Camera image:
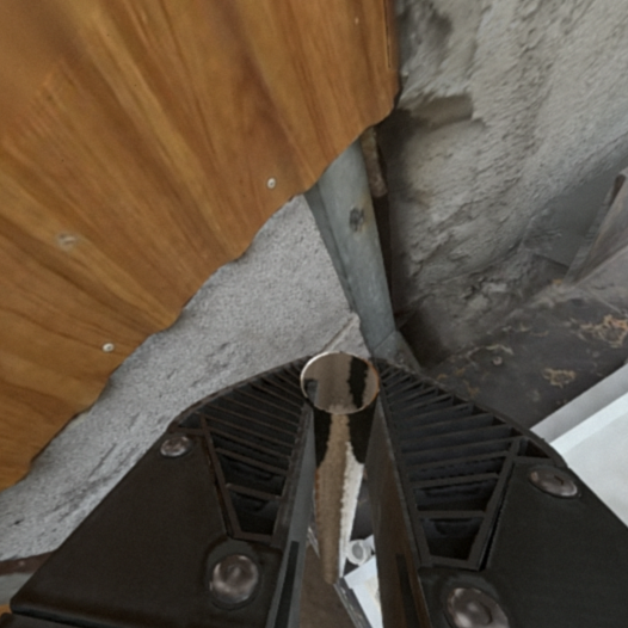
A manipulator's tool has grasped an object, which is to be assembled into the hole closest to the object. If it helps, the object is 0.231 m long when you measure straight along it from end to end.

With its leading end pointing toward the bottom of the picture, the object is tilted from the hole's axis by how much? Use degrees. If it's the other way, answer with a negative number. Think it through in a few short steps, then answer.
Leading end at [331, 570]
50 mm back along its center line: [332, 557]
If it were straight, that would be at [314, 579]
The difference has a component of 22.0 px toward the top of the picture
At about 2.0 px/mm, that's 22.0 / 2.0 = 11.0 mm
Its tail end leans asin(11.0 / 50) = 13° that way, so its leading end points toward the bottom of the picture
Answer: 13

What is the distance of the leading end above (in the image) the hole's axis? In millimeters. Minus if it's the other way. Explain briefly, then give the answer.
Leading end at [331, 570], hole at [355, 552]
Gap along the axis ≈ 117.3 mm
Pushed straight in, it lands at [355, 559]
Its miss has a component of 7.3 px toward the bottom of the picture
Scale that way ≈ 1.17 px/mm
Offset = 7.3 / 1.17 = 6.2 mm
Answer: -6.2
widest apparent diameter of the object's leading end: 26 px
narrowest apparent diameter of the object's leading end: 22 px
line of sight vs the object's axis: 8 degrees
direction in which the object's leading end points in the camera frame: [0.11, 0.66, 0.74]
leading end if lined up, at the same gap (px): [331, 560]
